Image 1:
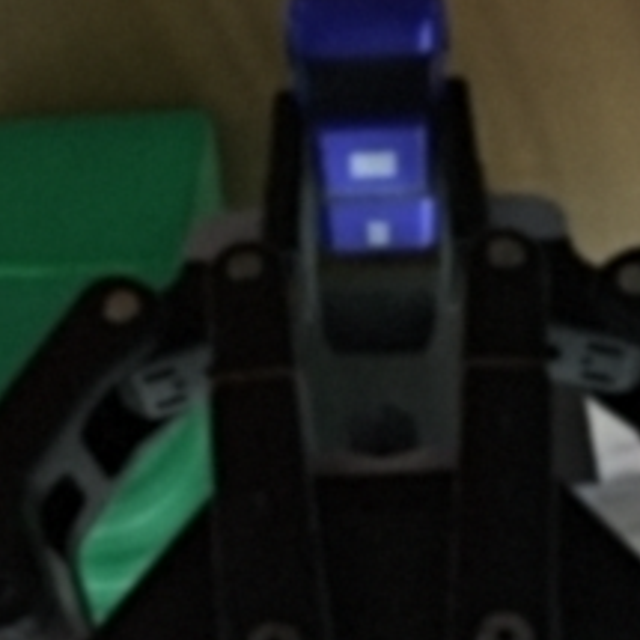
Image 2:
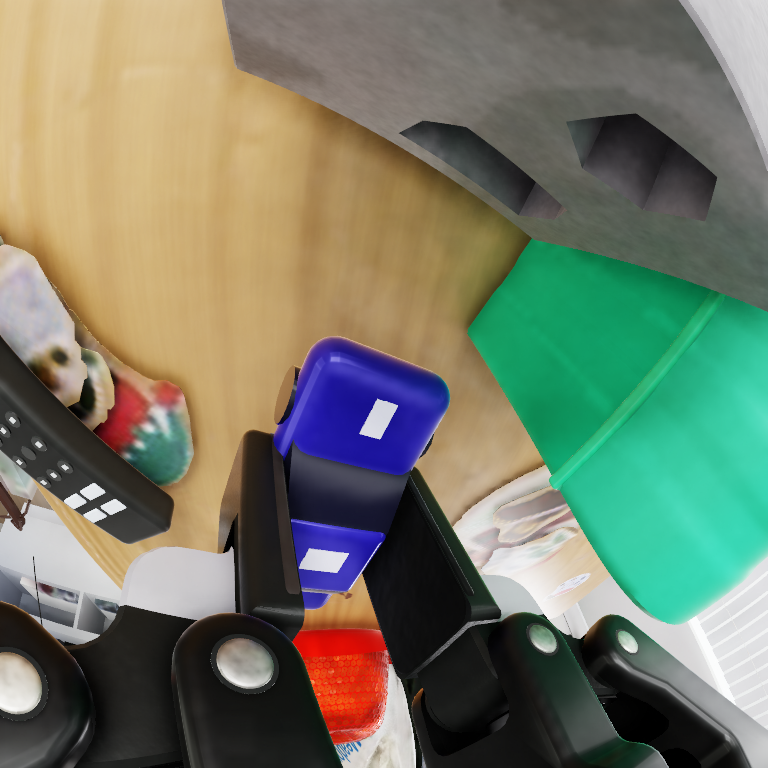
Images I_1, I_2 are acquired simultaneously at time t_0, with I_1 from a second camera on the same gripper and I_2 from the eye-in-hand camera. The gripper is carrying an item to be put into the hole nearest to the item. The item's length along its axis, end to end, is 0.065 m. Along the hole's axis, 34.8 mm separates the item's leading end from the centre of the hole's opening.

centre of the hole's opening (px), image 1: [377, 321]
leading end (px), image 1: [379, 240]
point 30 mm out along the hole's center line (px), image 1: [375, 244]
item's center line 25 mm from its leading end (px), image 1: [374, 157]
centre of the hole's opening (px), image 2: [489, 172]
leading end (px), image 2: [393, 357]
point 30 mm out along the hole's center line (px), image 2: [406, 328]
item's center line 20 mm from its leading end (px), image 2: [343, 456]
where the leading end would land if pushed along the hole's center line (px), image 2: [495, 168]
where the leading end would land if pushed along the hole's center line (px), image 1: [381, 331]
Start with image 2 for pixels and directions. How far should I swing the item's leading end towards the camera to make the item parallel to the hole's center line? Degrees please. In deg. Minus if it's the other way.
-1
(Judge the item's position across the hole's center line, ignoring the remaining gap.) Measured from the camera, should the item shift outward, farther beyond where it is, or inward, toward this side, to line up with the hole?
Outward
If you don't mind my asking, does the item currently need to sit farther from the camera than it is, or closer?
farther
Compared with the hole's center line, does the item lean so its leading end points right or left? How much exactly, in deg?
1° left
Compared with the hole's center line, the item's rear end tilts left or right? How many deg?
1° right
